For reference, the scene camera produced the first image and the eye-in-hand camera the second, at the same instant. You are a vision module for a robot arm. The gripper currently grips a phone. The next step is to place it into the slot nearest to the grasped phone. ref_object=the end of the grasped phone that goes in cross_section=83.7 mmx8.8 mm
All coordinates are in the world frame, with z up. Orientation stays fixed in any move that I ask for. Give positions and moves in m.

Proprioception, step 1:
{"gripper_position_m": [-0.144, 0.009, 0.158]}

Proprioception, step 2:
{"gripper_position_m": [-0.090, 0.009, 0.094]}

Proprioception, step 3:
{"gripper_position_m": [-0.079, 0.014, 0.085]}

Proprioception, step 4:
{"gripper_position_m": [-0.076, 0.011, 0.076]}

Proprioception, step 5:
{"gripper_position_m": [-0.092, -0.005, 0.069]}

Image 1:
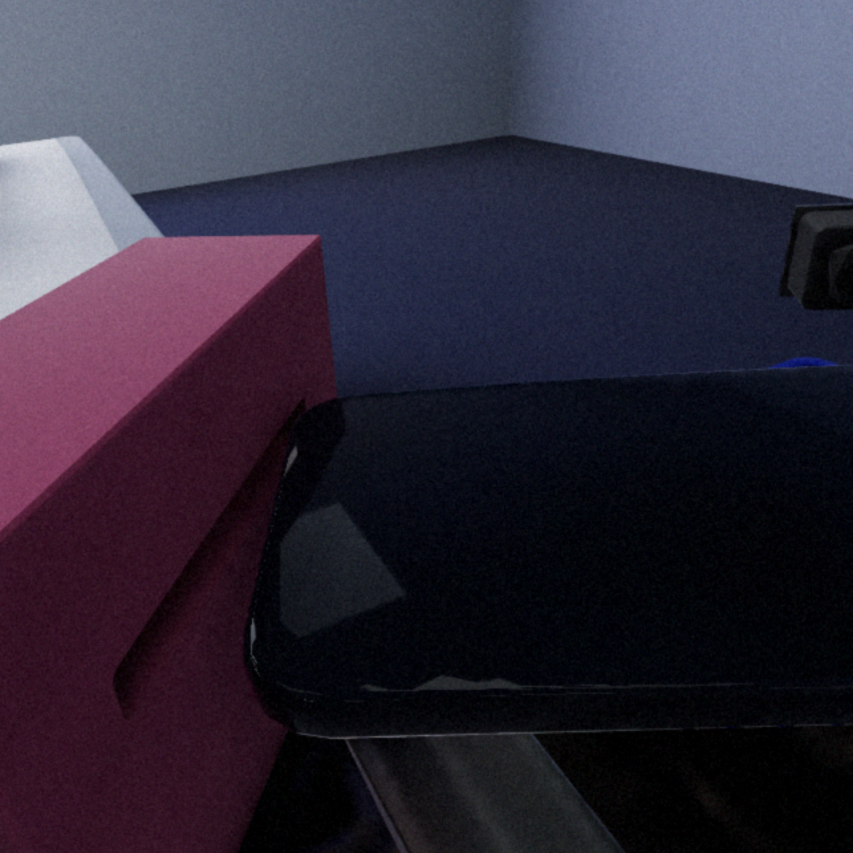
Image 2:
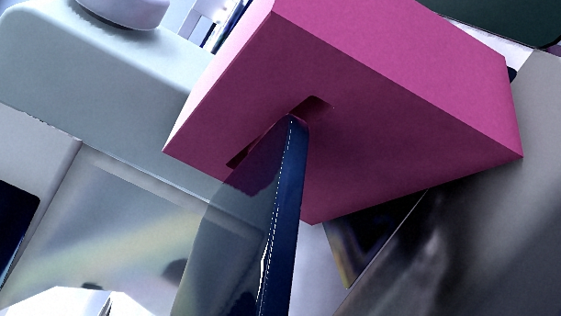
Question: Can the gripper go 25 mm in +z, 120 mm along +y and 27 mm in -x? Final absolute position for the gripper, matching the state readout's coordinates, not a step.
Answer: [-0.119, 0.115, 0.094]

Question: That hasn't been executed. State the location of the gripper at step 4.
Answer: [-0.076, 0.011, 0.076]
